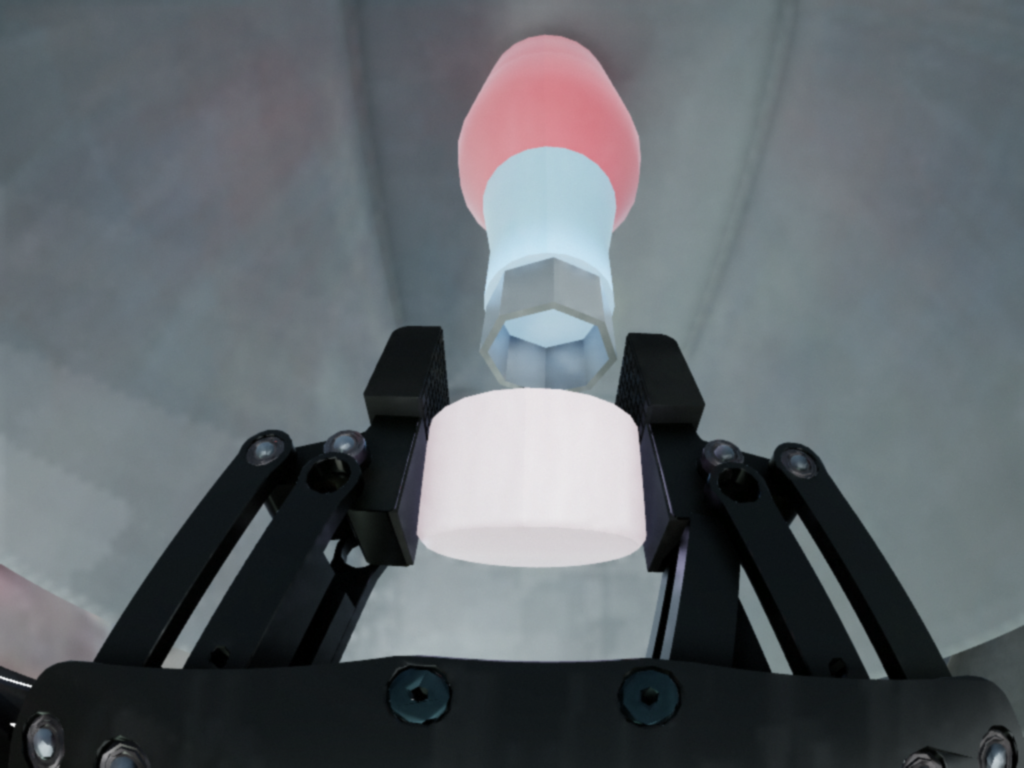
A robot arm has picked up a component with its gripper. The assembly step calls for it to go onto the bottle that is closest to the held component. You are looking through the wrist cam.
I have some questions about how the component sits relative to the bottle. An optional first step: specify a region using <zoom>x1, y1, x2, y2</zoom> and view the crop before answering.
<zoom>290, 190, 780, 680</zoom>
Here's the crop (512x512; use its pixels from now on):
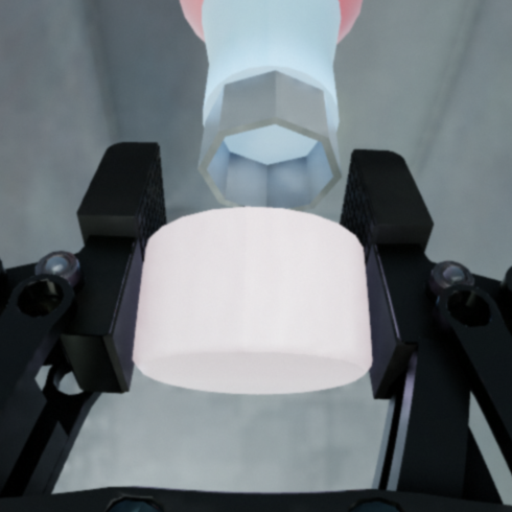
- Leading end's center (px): (254, 262)
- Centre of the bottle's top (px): (270, 172)
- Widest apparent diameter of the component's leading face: 219 px
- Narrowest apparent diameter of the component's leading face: 93 px
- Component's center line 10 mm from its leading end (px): (253, 332)
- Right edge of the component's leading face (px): (362, 262)

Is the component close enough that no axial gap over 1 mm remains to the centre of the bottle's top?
No
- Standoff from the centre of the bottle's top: 21 mm
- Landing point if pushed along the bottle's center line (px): (258, 155)
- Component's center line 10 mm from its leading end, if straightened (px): (251, 328)

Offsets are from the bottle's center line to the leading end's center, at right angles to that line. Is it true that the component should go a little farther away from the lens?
Yes

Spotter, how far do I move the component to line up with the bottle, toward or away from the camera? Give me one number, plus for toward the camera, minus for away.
-4 mm

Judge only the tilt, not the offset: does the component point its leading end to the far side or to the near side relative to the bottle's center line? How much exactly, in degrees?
9° to the near side

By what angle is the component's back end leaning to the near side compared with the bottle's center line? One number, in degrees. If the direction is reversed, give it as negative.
-9
